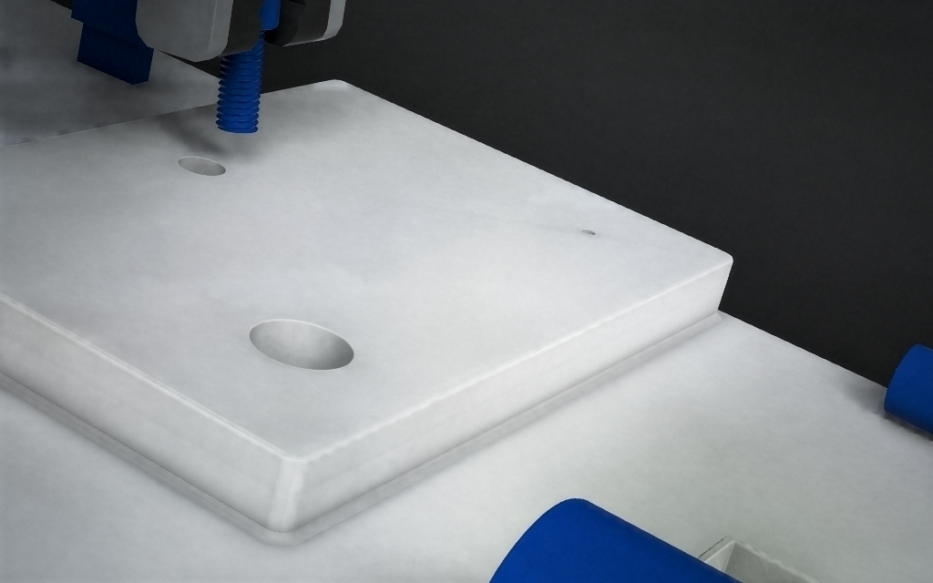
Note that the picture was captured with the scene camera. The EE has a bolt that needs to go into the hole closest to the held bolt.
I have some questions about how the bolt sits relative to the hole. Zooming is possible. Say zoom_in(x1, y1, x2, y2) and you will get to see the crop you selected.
zoom_in(110, 20, 310, 220)
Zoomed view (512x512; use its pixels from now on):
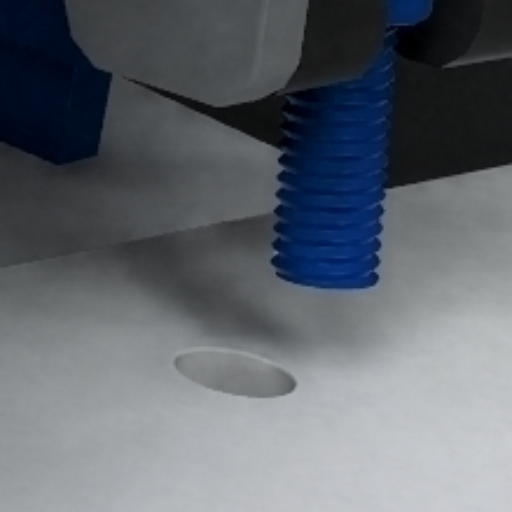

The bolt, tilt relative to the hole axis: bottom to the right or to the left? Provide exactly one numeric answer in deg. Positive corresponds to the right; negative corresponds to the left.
7.1

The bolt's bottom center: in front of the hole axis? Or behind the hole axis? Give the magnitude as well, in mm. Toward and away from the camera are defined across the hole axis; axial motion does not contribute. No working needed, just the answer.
Behind, 1 mm

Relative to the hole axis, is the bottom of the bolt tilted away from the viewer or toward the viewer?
Toward

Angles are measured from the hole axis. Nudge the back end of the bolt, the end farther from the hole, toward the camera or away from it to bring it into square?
Toward the camera
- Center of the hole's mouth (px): (235, 371)
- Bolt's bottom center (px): (324, 275)
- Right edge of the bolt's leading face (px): (379, 280)
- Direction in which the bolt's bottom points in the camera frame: [-0.11, 0.94, 0.31]
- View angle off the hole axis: 69.4°
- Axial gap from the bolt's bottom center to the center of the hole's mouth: 8 mm
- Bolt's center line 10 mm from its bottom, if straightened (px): (350, 150)
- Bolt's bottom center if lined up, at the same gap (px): (256, 268)
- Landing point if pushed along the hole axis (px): (302, 378)
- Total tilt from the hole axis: 8.8°
